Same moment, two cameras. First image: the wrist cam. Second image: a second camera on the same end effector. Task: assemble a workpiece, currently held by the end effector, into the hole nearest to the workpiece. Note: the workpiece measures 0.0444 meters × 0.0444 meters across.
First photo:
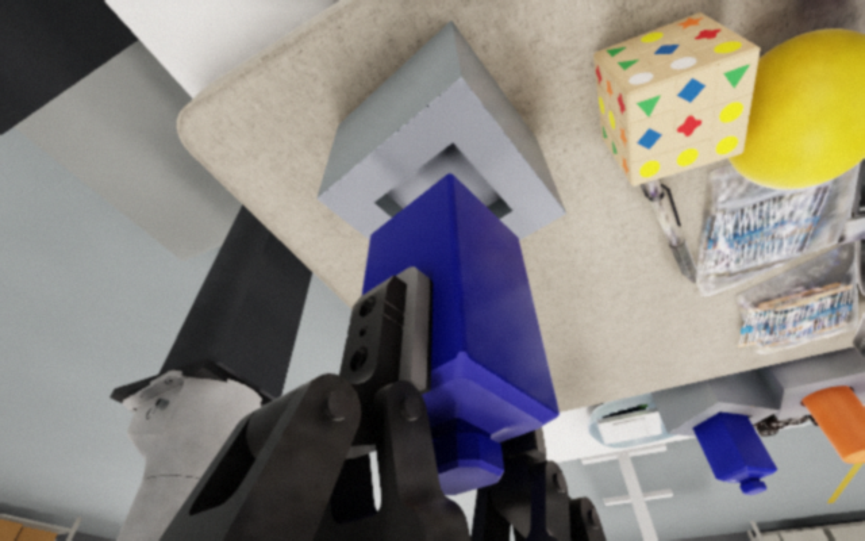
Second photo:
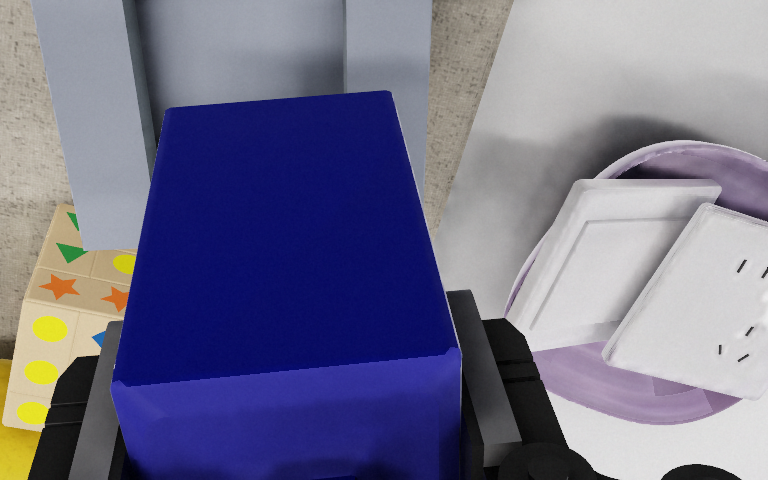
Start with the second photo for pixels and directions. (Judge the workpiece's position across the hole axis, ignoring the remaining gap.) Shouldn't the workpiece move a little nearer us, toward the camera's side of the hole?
Yes
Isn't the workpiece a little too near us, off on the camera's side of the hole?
No
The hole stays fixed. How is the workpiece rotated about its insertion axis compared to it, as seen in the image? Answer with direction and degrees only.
counterclockwise 3 degrees
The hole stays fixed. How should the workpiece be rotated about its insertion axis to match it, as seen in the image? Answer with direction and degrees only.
clockwise 3 degrees
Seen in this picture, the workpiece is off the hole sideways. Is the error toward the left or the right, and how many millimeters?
Toward the right, 10.8 mm
